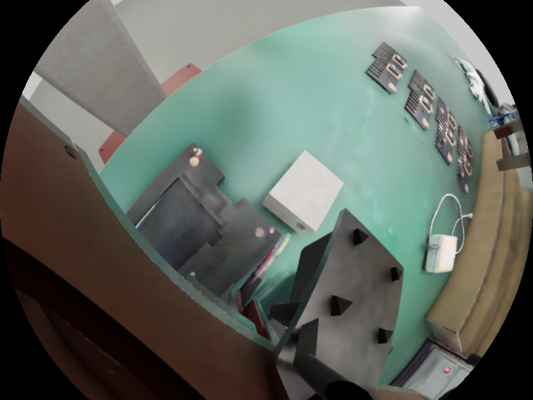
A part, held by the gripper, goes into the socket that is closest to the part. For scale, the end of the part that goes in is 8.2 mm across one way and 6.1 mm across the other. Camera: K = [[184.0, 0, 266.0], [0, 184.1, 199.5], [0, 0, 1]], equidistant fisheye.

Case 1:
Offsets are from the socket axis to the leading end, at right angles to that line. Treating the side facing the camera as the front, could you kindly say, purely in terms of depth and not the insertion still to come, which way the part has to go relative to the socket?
Toward the back
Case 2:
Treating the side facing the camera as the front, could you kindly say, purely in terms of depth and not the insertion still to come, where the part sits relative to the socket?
In front of it
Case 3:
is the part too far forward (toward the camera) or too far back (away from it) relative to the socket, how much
too far forward, 2.9 mm
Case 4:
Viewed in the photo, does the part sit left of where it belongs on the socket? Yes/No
Yes
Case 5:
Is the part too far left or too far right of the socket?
left
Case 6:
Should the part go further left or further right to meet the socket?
right
